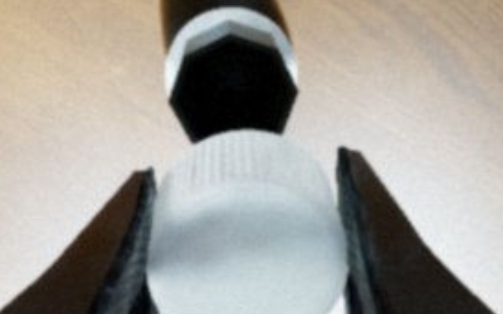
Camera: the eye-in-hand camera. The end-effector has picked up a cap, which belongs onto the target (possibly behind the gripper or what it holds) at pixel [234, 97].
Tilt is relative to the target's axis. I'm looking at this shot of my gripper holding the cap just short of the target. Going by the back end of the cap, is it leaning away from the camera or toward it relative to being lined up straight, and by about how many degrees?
Away from the camera, 2°
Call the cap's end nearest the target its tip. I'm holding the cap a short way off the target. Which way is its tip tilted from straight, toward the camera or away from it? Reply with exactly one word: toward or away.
toward
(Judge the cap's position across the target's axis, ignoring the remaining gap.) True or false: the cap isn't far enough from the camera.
False
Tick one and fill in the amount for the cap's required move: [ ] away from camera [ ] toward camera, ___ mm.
Toward camera, 15 mm
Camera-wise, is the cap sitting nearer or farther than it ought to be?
farther
